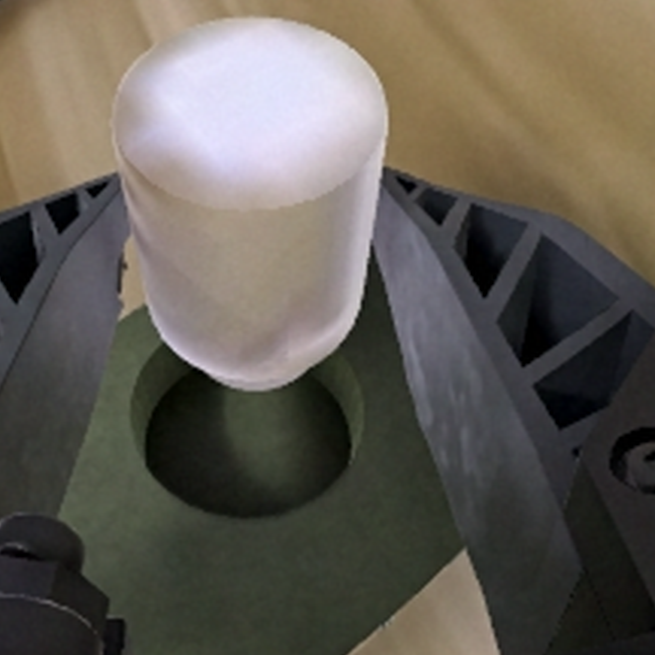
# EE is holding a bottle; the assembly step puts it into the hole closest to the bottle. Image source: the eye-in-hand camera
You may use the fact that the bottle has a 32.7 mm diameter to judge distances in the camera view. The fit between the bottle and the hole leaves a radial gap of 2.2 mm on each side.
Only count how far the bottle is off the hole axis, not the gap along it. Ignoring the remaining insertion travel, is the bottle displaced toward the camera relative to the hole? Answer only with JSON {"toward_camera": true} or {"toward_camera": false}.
{"toward_camera": false}

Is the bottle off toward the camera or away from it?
away

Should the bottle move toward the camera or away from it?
toward

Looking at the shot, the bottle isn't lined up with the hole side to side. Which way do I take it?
Left

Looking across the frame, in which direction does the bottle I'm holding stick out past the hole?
To the right.

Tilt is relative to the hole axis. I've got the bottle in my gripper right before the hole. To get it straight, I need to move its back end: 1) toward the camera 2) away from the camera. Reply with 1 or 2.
1

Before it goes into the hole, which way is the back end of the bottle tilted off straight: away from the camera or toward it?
The back end is tilted 4° away from the camera.

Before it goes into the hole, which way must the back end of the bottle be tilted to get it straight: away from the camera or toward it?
The back end must be tilted 4° toward the camera.
